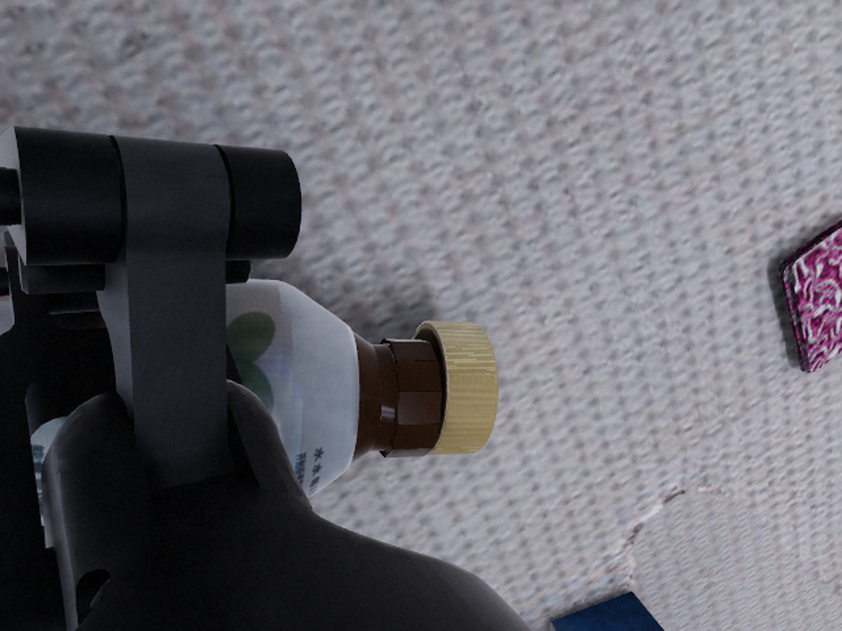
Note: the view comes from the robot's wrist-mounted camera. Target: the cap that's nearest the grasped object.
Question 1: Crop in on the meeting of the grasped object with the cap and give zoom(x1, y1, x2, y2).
zoom(180, 260, 490, 570)
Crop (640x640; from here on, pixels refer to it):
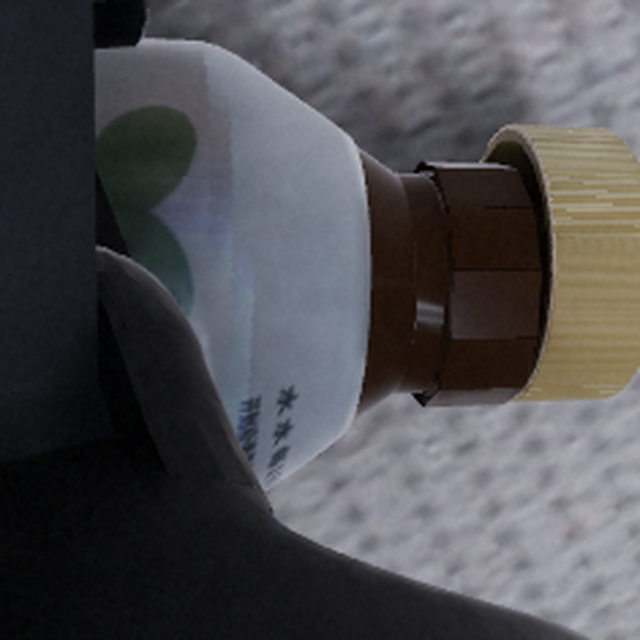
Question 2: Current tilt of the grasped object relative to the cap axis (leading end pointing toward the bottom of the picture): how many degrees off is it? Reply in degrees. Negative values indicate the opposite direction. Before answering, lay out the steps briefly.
Leading end at (501,281)
30 mm back along its center line: (279,282)
If it were straight, that would be at (279,281)
The difference has a component of 0.6 px toward the bottom of the picture
At about 7.82 px/mm, that's 0.6 / 7.82 = 0.1 mm
Its back end leans asin(0.1 / 30) = 0° that way
Answer: 0
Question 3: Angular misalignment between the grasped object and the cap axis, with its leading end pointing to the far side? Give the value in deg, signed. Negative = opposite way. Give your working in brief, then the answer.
If it were straight, the grasped object would be seen about 71° from end-on
It's seen about 72° from end-on
Its back end leans 72 - 71 = 1° to the far side, so its leading end points to the near side
Answer: -1
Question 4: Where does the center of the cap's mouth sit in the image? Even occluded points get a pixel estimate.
(504,260)
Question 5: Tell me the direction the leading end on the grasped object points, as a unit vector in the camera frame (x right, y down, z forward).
[0.95, 0.04, 0.30]
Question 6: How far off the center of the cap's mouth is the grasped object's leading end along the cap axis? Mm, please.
1.1 mm
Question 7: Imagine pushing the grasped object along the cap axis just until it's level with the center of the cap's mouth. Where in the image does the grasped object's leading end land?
(508,281)
